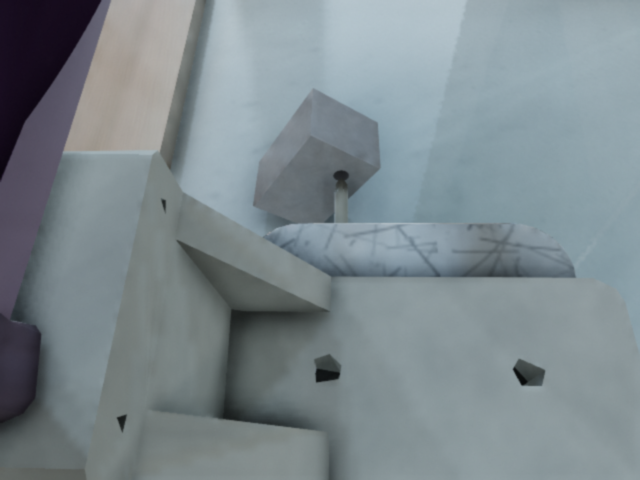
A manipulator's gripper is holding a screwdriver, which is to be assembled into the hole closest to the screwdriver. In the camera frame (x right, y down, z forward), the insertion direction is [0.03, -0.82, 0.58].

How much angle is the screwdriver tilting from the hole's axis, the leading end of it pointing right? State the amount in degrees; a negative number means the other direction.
0
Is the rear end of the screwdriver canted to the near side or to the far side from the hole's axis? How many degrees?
9° to the far side
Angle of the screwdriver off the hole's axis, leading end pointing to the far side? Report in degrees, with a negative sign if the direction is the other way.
-9
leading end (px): [341, 179]
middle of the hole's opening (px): [341, 175]
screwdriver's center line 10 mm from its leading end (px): [341, 200]
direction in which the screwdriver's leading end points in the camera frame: [0.03, -0.90, 0.44]
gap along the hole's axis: 2 mm
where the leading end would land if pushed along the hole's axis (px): [341, 175]
